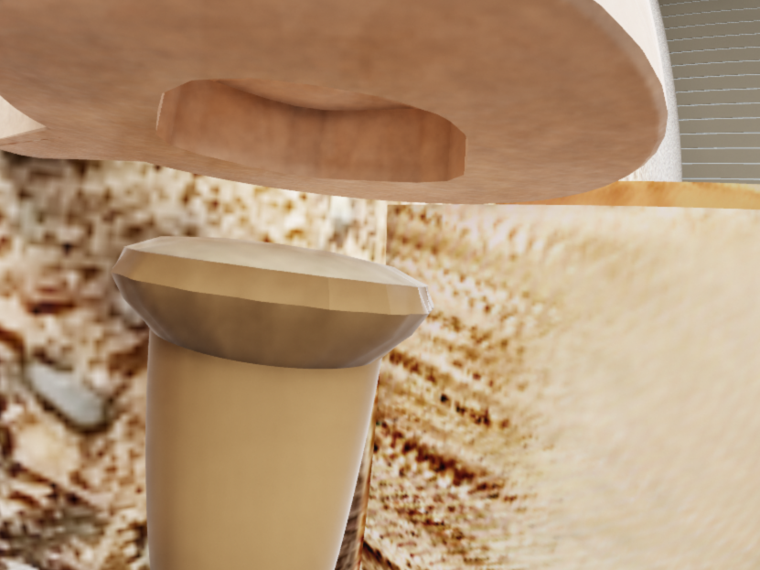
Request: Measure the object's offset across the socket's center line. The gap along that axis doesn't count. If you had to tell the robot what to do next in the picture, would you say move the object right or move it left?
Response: I'd say move it right.
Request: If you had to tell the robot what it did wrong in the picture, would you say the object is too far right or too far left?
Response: I'd say it's too far left.
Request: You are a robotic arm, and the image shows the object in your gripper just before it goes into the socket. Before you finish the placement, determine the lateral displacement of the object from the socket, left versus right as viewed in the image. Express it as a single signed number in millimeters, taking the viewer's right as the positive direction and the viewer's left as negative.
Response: -3 mm
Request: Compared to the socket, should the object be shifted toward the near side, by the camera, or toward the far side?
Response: Toward the far side, 4 mm.
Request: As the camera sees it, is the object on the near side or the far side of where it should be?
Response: the near side
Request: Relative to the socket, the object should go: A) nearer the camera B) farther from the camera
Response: B
